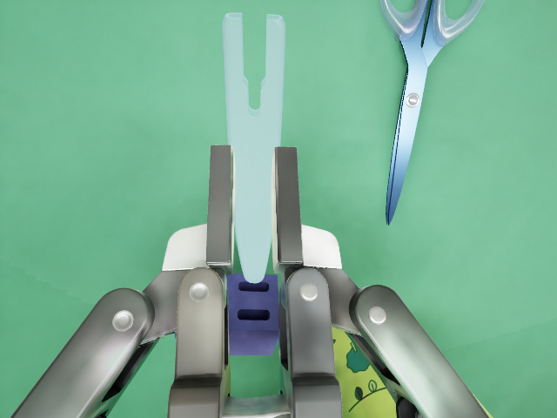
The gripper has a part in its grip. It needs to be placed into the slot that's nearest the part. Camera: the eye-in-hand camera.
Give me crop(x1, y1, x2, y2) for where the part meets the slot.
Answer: crop(210, 210, 310, 310)
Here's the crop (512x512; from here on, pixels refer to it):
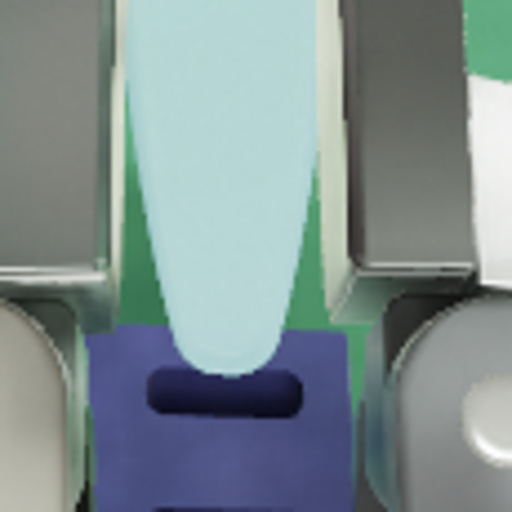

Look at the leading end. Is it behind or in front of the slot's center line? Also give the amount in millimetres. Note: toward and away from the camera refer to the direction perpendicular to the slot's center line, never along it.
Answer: 2.3 mm behind

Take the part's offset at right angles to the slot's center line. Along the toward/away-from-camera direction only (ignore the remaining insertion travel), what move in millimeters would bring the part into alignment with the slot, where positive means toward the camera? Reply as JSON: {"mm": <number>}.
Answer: {"mm": 2.3}

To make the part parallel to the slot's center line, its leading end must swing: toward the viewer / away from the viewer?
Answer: away

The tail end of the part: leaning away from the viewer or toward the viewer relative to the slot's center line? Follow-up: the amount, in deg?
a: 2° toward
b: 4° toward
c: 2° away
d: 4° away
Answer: d

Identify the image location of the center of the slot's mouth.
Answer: (225, 392)

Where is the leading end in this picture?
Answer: (227, 367)

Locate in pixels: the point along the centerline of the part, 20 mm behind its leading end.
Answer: (227, 229)

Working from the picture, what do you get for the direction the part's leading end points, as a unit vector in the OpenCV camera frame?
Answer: [-0.05, 0.74, 0.67]

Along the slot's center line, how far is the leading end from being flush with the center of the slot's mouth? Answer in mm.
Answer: 0.6 mm

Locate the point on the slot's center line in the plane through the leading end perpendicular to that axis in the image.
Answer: (226, 389)

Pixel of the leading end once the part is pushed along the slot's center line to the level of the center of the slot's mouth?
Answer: (226, 370)

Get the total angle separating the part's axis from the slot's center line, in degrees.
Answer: 7
